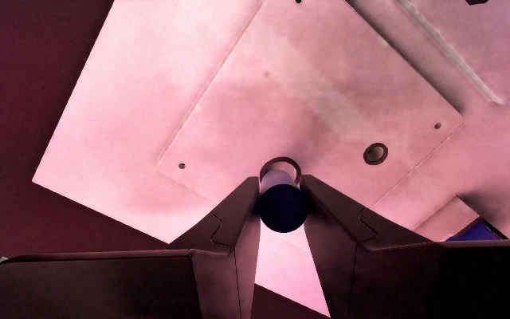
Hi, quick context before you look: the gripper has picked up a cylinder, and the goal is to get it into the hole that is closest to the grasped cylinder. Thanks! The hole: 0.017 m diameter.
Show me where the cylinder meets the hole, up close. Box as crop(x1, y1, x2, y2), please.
crop(160, 120, 350, 310)
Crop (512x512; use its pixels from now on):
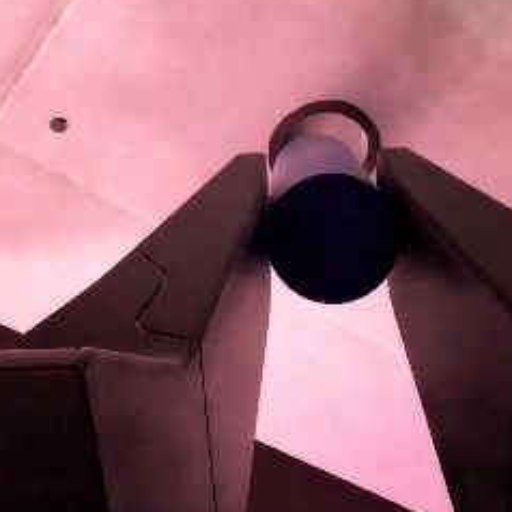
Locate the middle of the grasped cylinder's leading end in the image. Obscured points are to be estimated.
(316, 176)
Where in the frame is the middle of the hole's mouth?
(324, 151)
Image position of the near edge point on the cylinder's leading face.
(305, 134)
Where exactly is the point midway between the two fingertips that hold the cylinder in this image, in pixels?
(311, 184)
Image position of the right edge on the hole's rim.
(368, 141)
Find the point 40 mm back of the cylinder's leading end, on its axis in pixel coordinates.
(327, 221)
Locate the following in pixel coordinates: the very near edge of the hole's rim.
(315, 114)
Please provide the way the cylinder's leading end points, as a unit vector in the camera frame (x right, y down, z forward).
[0.04, -0.06, 1.00]
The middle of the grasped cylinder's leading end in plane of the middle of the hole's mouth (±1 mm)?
No
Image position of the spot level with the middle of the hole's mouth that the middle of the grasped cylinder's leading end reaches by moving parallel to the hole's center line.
(311, 155)
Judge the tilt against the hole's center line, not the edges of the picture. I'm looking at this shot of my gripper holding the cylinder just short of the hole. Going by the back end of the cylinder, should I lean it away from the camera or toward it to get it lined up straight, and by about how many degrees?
Away from the camera, 25°
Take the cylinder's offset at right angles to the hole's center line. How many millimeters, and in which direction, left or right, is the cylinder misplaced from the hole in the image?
2.6 mm, left
